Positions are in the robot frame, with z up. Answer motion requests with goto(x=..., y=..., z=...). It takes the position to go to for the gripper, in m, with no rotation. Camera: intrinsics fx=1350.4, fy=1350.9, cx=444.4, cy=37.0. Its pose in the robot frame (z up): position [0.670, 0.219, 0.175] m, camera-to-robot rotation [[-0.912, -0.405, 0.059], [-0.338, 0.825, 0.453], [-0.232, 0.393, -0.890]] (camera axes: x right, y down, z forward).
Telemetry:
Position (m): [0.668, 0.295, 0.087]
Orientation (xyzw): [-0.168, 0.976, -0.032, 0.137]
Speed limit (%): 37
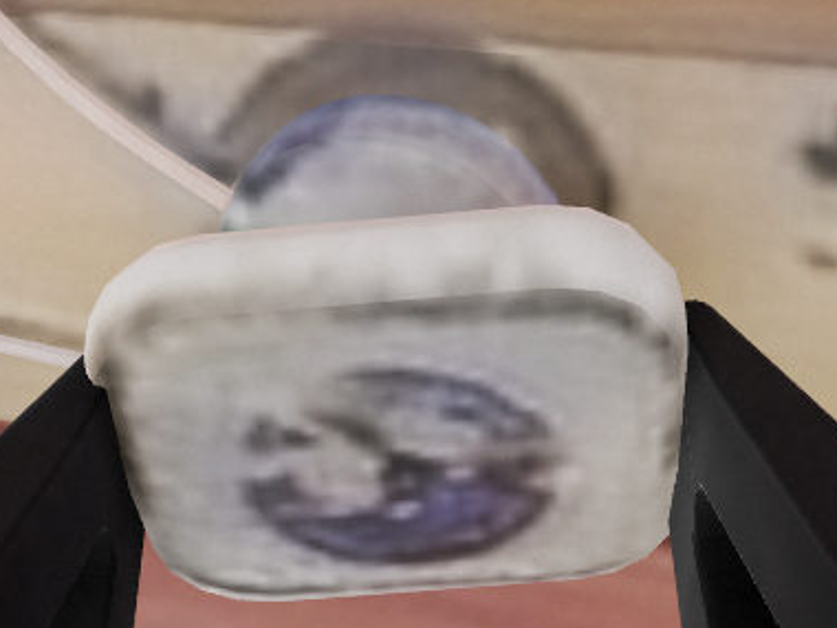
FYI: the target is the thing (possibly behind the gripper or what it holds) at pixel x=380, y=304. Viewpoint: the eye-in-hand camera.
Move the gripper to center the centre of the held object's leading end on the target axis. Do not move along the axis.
goto(x=0.672, y=0.301, z=0.087)
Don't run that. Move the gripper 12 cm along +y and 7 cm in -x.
goto(x=0.598, y=0.415, z=0.087)
